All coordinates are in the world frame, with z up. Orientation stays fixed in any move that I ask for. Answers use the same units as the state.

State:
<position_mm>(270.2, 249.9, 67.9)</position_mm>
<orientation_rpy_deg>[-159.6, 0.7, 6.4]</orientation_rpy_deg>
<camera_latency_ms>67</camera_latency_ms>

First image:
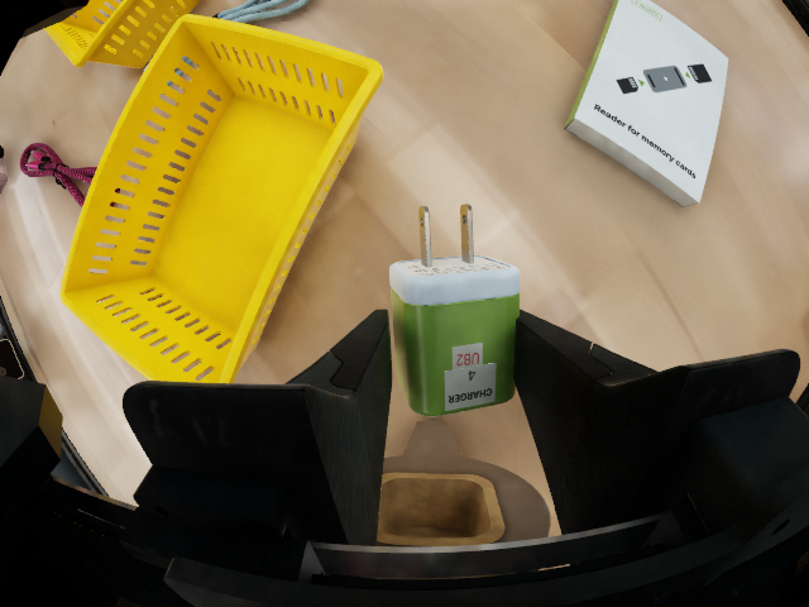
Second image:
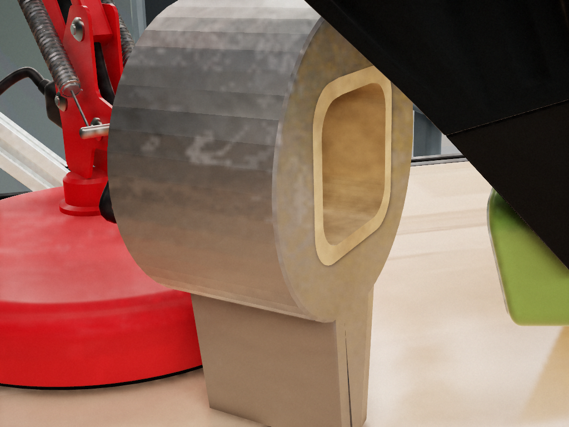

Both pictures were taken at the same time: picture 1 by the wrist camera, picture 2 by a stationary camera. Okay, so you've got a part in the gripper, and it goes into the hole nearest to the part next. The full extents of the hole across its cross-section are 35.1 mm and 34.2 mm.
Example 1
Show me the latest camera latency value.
67 ms
